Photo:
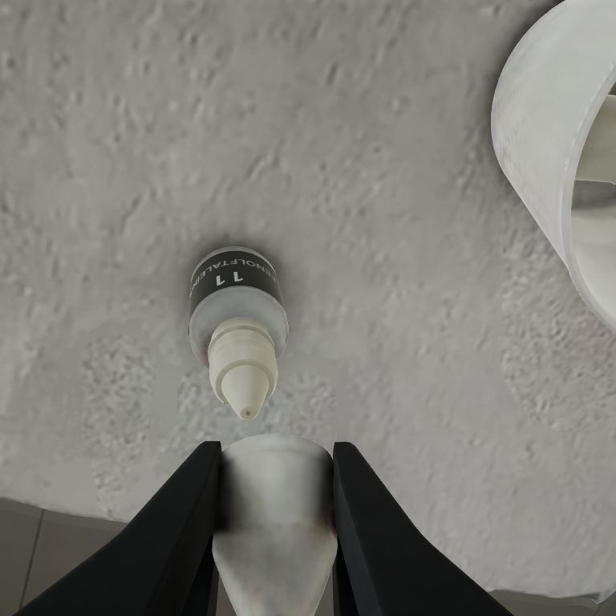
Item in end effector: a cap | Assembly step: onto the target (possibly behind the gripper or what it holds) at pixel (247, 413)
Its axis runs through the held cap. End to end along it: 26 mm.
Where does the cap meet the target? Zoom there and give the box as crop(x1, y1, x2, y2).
crop(170, 256, 530, 616)
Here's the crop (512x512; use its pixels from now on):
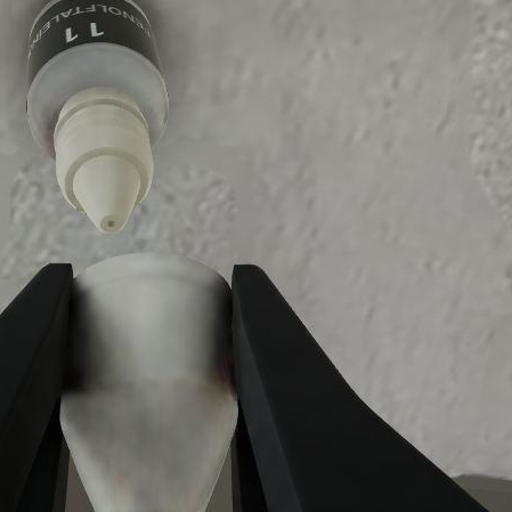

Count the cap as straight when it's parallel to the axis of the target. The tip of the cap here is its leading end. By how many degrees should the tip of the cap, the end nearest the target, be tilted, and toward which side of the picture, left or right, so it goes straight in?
4° to the left

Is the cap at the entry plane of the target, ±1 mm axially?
no

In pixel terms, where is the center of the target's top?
(110, 224)

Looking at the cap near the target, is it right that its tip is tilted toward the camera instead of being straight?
Yes

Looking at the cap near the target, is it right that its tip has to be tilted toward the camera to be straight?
No

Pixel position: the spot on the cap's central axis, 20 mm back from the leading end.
(150, 473)

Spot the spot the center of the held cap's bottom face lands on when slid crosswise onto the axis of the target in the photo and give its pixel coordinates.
(115, 302)

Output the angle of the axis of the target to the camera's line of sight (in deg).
35°

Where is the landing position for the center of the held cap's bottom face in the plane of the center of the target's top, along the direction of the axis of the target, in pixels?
(140, 222)

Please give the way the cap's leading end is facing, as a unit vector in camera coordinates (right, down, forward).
[-0.05, -0.71, 0.71]

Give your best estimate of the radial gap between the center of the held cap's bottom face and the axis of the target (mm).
3.8 mm
